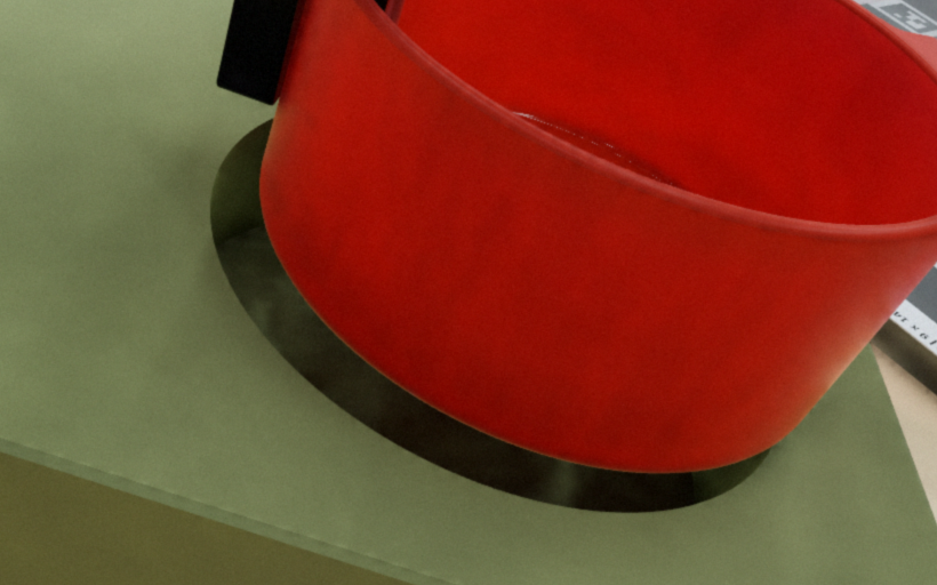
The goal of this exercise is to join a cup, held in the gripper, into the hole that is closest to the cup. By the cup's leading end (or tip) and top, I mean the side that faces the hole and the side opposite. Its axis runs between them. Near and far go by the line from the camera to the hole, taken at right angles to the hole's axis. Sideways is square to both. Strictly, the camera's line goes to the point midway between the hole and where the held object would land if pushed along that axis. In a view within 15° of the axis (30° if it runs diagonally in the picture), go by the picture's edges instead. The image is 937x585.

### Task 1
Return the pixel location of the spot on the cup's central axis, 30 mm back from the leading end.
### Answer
(637, 56)

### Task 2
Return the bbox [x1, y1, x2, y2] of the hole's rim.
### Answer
[211, 101, 781, 511]

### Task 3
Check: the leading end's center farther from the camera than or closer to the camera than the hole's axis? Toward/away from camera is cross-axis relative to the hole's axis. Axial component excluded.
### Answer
farther

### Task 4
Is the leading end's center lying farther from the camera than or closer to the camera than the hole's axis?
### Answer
farther

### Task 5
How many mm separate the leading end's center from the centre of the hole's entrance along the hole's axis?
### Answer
1 mm

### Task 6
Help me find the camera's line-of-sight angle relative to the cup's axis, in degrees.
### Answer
58°

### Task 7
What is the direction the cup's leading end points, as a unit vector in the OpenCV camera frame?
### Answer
[-0.25, 0.75, 0.61]

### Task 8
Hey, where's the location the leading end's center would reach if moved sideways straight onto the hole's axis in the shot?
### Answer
(502, 265)

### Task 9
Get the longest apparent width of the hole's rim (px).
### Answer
617 px

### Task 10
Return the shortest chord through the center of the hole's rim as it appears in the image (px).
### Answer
336 px

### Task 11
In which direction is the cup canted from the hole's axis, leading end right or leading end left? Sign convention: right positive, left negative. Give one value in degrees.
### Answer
1

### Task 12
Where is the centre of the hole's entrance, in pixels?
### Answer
(498, 274)

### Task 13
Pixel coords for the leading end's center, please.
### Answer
(529, 264)

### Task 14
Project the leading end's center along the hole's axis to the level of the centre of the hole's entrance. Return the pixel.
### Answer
(524, 273)
